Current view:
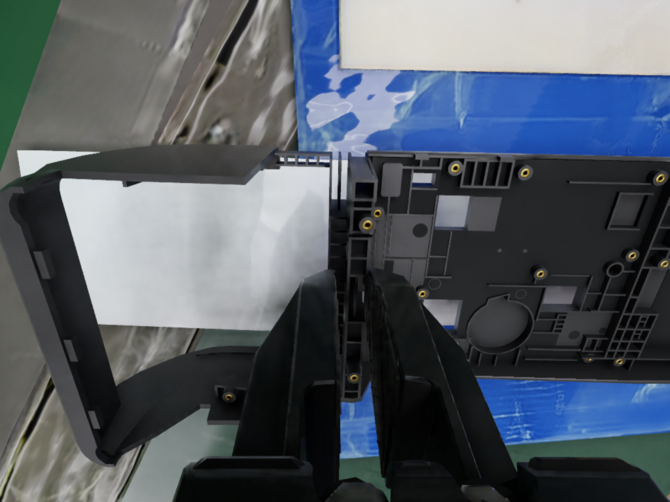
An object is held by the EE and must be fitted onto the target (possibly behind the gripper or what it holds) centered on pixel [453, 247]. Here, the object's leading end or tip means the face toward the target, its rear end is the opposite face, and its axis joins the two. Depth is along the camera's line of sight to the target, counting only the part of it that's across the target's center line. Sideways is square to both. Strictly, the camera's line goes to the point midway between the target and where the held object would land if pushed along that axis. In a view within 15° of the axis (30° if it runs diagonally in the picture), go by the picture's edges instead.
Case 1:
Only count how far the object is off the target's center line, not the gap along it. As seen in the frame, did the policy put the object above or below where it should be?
Below

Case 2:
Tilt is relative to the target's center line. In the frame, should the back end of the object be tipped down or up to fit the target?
up
